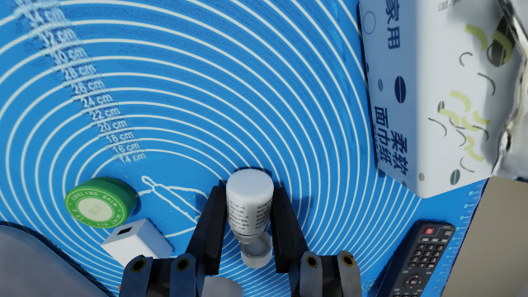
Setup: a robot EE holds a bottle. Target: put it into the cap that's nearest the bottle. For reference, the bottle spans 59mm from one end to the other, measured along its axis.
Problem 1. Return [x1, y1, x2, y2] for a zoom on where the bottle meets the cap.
[160, 130, 300, 270]
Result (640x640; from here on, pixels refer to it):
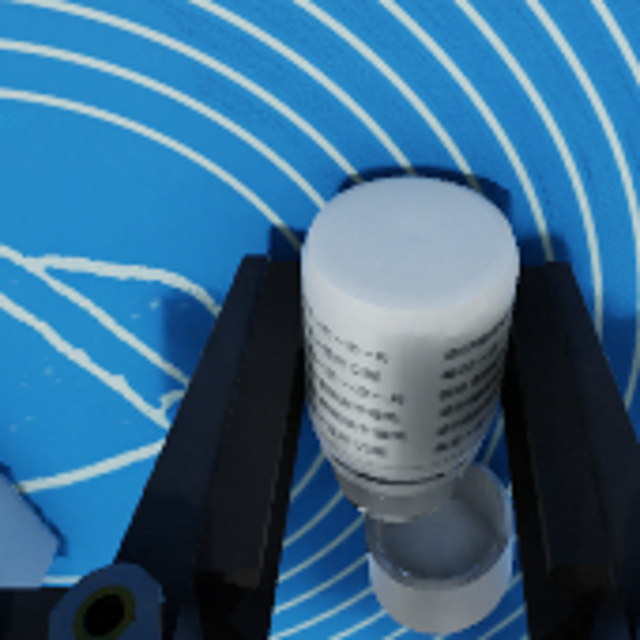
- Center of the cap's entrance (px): (438, 514)
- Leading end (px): (399, 462)
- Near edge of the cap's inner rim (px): (444, 579)
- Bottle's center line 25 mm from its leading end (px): (404, 375)
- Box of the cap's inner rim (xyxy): [374, 459, 502, 579]
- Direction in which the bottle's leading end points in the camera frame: [-0.09, 0.88, 0.46]
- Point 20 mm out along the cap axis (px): (435, 447)
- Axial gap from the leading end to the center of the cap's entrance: 19 mm
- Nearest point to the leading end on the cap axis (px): (435, 452)
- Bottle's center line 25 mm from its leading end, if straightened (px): (391, 367)
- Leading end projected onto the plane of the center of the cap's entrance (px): (404, 525)

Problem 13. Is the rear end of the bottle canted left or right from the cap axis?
Right

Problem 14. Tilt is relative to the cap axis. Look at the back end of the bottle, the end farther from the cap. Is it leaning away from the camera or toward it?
Toward it

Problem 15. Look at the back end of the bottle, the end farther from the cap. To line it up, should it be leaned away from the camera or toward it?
Away

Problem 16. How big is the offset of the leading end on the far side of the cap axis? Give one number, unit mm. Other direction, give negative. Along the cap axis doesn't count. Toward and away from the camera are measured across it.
-1

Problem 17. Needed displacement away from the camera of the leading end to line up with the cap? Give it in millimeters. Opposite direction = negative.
1
